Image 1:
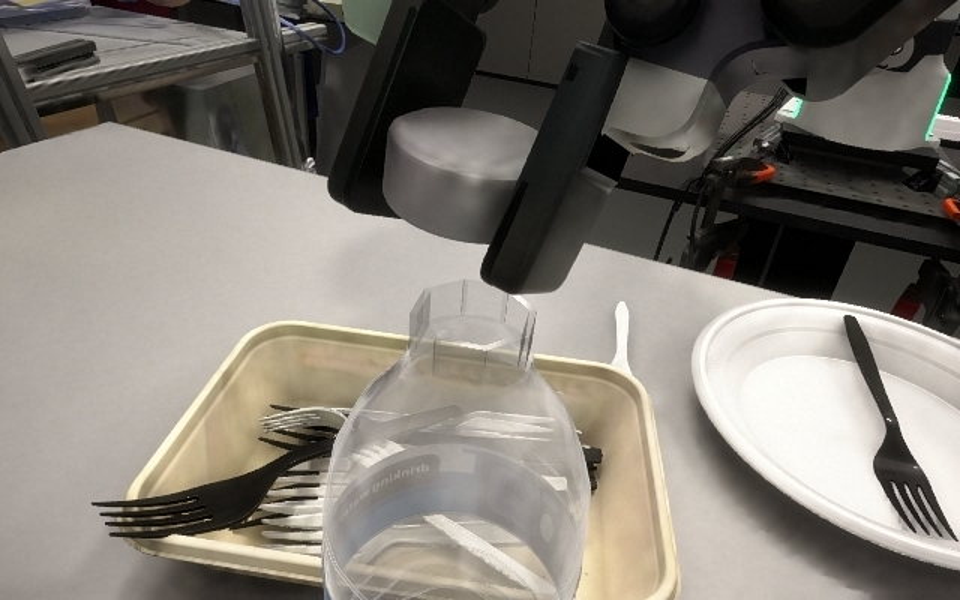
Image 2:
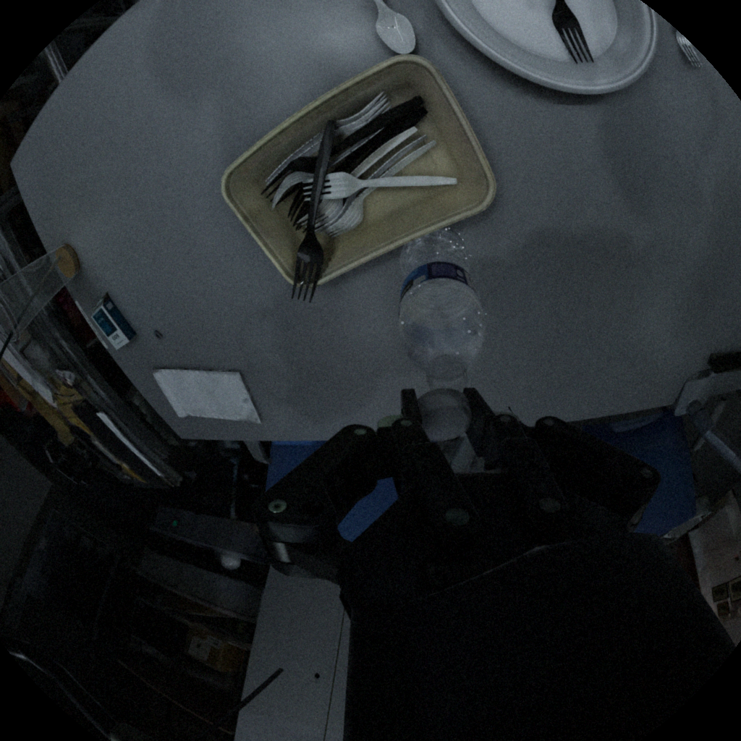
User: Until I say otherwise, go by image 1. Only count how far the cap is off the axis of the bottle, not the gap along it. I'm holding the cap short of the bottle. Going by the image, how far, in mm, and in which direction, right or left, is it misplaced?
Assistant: 3.2 mm, left
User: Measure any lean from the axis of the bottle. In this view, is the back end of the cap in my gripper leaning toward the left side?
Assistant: No
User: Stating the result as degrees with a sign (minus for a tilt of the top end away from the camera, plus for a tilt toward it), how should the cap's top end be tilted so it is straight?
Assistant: -3°
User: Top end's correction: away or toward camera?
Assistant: away
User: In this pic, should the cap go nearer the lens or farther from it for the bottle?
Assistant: Nearer
